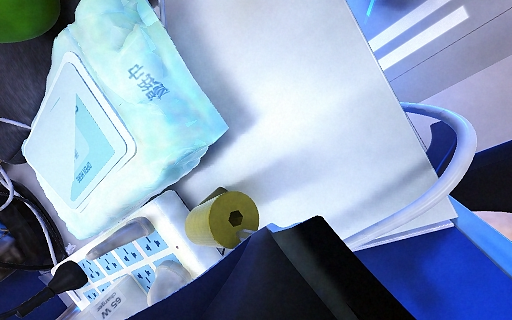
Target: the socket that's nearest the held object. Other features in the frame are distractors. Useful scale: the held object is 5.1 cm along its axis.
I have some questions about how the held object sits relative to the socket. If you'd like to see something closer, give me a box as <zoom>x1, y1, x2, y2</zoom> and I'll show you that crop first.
<zoom>180, 190, 280, 290</zoom>
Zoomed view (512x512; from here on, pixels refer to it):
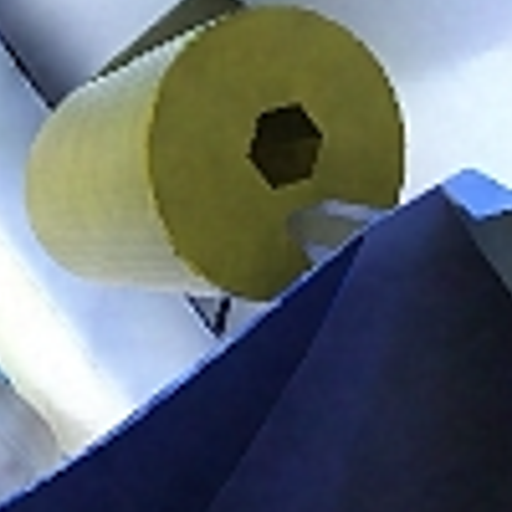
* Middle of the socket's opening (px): (286, 145)
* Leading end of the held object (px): (297, 225)
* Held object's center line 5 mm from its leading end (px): (321, 231)
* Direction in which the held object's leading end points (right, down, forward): [-0.53, 0.20, 0.82]
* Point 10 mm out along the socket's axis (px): (330, 136)
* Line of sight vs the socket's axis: 25 deg
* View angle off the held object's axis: 28 deg
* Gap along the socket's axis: 2.8 mm
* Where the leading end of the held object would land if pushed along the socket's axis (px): (284, 225)

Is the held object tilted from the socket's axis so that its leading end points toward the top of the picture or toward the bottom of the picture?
Up

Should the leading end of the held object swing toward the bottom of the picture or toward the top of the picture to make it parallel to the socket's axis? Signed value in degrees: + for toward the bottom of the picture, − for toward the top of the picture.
7

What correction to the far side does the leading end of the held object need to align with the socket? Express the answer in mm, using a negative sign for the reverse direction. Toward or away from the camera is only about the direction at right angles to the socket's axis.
0.8

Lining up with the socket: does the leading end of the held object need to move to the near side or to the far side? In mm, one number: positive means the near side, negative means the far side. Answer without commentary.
-0.8

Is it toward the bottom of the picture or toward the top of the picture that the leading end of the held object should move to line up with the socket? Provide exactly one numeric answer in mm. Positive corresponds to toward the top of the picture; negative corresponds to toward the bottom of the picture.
7.6
